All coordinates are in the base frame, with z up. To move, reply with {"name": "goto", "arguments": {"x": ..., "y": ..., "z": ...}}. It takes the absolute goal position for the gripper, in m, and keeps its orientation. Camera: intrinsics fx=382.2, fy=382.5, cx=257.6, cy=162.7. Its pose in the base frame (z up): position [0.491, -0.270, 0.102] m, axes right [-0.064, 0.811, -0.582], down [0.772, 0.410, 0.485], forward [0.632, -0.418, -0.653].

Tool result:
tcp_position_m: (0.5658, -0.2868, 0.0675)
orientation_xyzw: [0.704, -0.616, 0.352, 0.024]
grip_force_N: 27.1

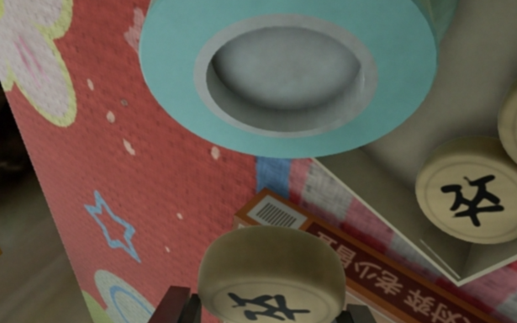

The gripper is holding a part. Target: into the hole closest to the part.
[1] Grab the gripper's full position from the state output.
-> (0.5658, -0.2868, 0.0675)
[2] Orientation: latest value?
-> [0.704, -0.616, 0.352, 0.024]
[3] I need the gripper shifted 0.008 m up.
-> {"name": "goto", "arguments": {"x": 0.5658, "y": -0.2868, "z": 0.0755}}
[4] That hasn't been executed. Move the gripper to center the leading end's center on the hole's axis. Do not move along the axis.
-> {"name": "goto", "arguments": {"x": 0.5468, "y": -0.2835, "z": 0.0744}}
